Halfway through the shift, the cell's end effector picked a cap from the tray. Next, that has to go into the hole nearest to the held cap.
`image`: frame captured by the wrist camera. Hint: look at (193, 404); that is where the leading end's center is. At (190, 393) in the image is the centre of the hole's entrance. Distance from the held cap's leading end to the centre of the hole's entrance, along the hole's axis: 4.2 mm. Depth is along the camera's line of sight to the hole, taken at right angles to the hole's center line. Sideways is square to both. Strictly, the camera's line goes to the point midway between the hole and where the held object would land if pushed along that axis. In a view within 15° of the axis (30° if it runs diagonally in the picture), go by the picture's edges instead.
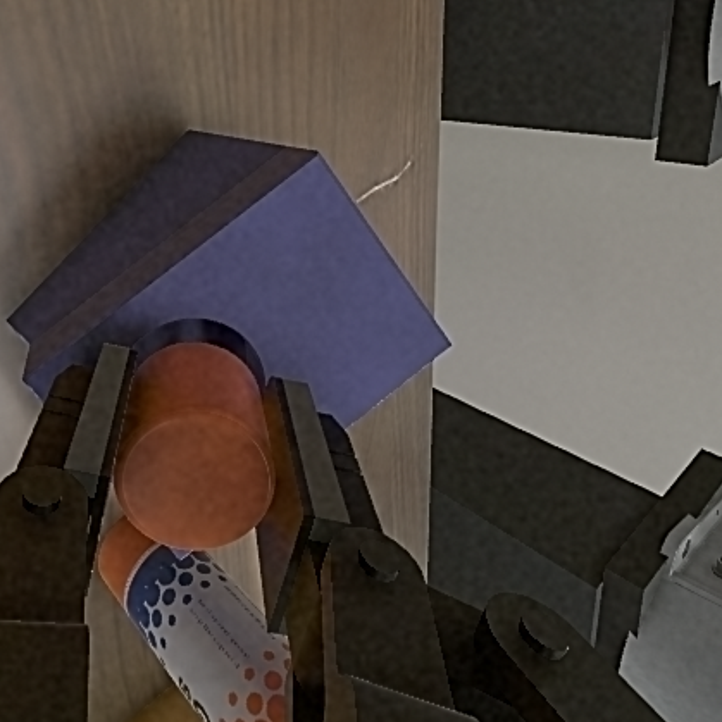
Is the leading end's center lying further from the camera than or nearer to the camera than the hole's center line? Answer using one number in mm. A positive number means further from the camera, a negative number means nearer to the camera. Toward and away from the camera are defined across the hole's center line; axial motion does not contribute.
0.3
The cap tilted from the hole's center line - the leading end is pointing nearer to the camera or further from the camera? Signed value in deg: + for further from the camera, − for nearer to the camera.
-1
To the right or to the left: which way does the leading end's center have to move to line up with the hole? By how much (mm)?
Right, 0.3 mm
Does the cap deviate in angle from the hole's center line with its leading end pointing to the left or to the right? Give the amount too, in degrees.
Right, 11°
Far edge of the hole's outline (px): (216, 459)
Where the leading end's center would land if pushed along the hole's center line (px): (189, 395)
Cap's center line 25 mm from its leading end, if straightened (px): (220, 474)
